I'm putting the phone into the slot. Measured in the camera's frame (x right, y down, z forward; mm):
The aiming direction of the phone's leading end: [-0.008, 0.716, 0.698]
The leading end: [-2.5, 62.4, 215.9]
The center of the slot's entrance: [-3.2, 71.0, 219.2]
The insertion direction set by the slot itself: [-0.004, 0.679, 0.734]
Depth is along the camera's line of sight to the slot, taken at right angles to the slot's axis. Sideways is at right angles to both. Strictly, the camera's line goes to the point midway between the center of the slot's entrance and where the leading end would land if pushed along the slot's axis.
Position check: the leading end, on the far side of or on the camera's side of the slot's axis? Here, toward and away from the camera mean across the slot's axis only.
Far side

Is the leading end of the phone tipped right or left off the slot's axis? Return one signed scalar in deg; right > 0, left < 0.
0

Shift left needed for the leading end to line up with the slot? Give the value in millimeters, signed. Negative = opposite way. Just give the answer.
0.8

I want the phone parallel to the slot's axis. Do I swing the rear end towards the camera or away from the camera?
Towards
